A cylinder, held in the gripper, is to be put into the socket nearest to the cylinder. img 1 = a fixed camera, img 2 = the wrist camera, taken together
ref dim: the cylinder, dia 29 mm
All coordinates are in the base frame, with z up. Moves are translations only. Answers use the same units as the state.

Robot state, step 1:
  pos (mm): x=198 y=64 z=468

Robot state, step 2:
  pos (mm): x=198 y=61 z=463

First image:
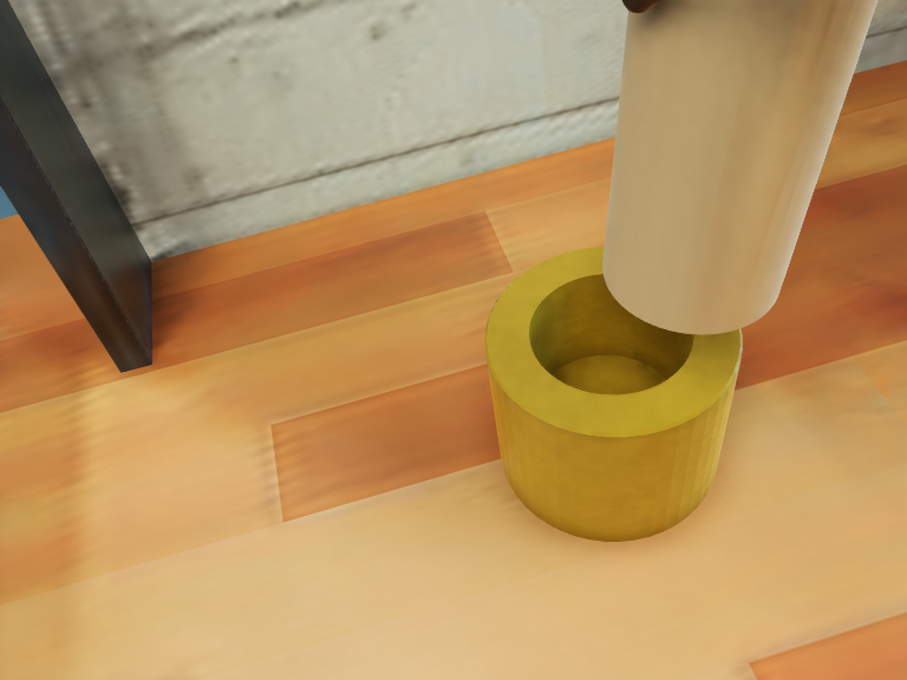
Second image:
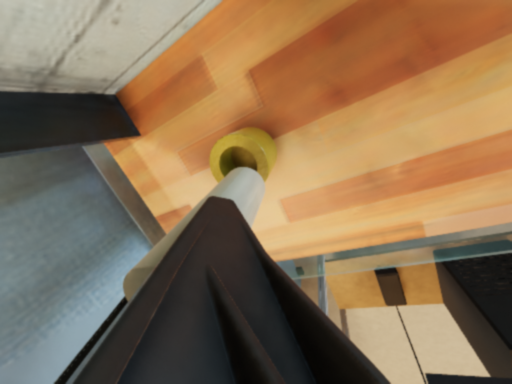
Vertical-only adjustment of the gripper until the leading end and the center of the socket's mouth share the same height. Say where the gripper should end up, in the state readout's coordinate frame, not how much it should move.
x=198 y=61 z=440
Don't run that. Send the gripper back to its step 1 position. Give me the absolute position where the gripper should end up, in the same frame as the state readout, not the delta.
x=198 y=64 z=468
